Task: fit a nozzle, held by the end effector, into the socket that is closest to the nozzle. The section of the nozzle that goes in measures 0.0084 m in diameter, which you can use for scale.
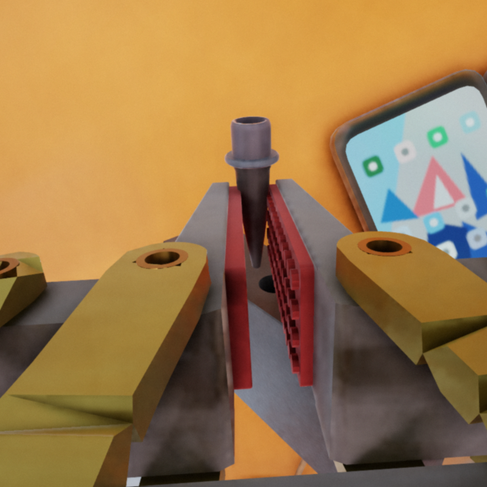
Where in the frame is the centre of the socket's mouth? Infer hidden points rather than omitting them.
(274, 283)

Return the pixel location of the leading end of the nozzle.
(256, 267)

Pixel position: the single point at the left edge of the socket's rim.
(258, 283)

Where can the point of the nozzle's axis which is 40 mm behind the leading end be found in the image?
(250, 127)

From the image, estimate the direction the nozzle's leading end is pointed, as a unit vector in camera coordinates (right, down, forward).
[0.04, 0.86, 0.51]

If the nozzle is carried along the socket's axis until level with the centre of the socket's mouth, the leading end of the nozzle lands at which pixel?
(257, 291)

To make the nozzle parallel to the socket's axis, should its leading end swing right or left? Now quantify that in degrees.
Left, 1°

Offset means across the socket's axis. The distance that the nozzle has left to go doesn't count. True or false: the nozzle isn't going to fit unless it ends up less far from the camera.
False

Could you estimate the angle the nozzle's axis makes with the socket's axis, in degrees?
1°
